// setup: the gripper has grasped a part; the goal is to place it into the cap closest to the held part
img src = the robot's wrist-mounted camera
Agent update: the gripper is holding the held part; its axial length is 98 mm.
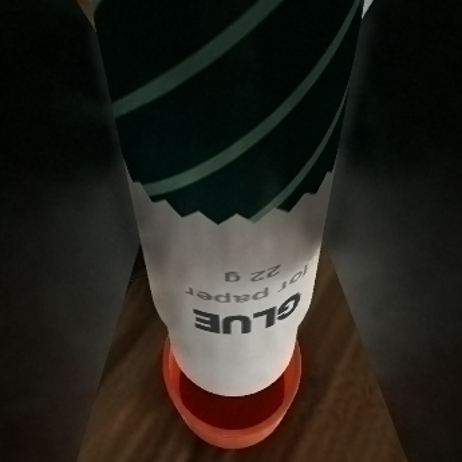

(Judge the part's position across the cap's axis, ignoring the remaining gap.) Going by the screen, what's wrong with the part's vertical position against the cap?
It's high
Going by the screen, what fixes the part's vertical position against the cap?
Bring it lower
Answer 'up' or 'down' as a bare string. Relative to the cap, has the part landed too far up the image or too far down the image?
up
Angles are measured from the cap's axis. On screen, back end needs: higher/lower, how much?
Lower, 11°
